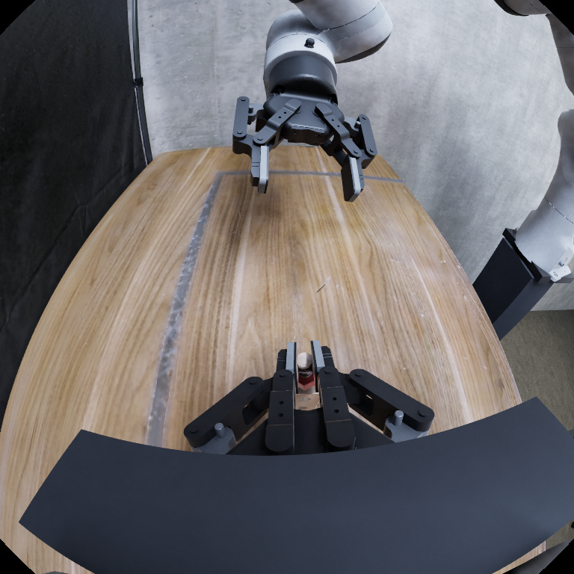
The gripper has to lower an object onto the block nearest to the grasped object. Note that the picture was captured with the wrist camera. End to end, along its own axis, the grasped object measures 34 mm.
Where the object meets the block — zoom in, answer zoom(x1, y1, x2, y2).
zoom(260, 330, 360, 430)
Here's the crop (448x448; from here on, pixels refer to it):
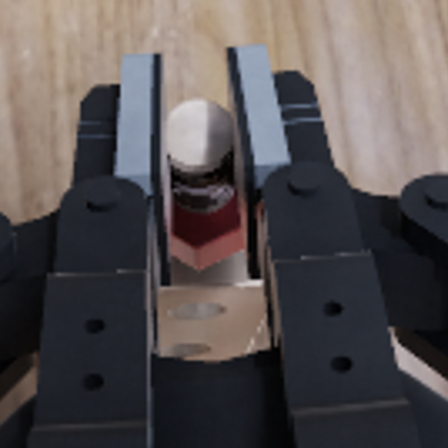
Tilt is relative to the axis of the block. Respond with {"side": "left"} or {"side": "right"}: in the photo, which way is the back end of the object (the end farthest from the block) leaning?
{"side": "left"}
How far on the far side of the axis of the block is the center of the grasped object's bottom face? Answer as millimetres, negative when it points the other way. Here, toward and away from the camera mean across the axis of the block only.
-0.4
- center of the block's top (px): [199, 213]
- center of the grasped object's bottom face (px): [202, 208]
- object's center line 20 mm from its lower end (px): [200, 164]
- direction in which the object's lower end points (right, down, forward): [0.08, 0.67, 0.74]
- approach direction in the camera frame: [-0.04, 0.66, 0.75]
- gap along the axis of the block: 4.0 mm
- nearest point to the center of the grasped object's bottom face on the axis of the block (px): [201, 206]
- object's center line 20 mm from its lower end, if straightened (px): [214, 165]
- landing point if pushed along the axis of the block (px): [200, 216]
